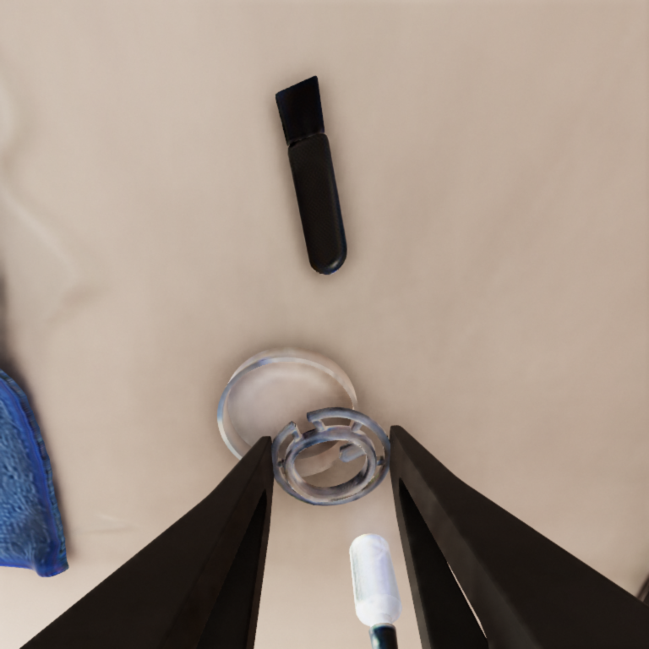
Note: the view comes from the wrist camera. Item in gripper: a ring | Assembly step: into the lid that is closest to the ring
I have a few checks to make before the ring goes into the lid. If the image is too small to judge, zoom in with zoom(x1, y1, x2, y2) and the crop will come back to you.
zoom(130, 249, 530, 649)
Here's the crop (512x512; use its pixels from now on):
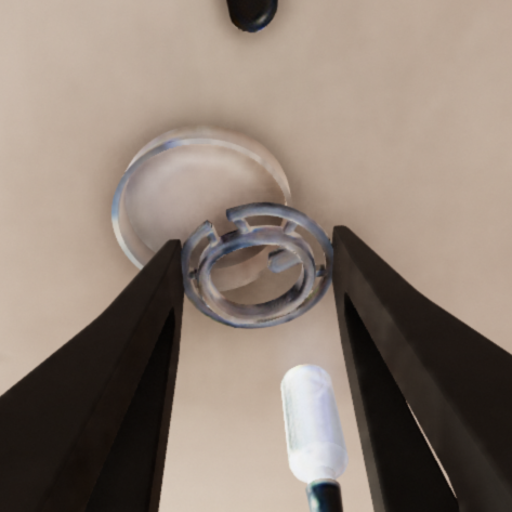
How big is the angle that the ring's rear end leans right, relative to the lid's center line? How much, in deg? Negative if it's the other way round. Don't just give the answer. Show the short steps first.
Leading end at (254, 265)
10 mm back along its center line: (255, 298)
If it were straight, that would be at (254, 296)
The difference has a component of 0.6 px right
At about 4.39 px/mm, that's 0.6 / 4.39 = 0.1 mm
Its rear end leans asin(0.1 / 10) = 1° that way, so its leading end points left
Answer: 1
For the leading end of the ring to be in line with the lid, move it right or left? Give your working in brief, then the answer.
Leading end at (254, 265), lid at (203, 220)
Gap along the axis ≈ 8.6 mm
Pushed straight in, it lands at (253, 242)
Its miss has a component of 51.8 px right
Scale that way ≈ 3.8 px/mm
Offset = 51.8 / 3.8 = 13.6 mm
Answer: left
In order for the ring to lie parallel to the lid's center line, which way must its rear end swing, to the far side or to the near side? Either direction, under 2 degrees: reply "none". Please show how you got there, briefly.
If it were straight, the ring would be seen about 41° from end-on
It's seen about 45° from end-on
Its rear end leans 45 - 41 = 4° to the far side, so its leading end points to the near side
Answer: near side
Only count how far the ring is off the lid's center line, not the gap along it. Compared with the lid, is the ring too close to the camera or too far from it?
Too far
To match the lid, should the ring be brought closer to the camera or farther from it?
Closer
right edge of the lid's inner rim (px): (288, 225)
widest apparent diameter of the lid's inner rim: 171 px
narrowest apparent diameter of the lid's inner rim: 142 px
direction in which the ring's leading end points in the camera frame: [-0.01, -0.41, 0.91]
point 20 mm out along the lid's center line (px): (194, 276)
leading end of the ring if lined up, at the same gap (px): (199, 242)
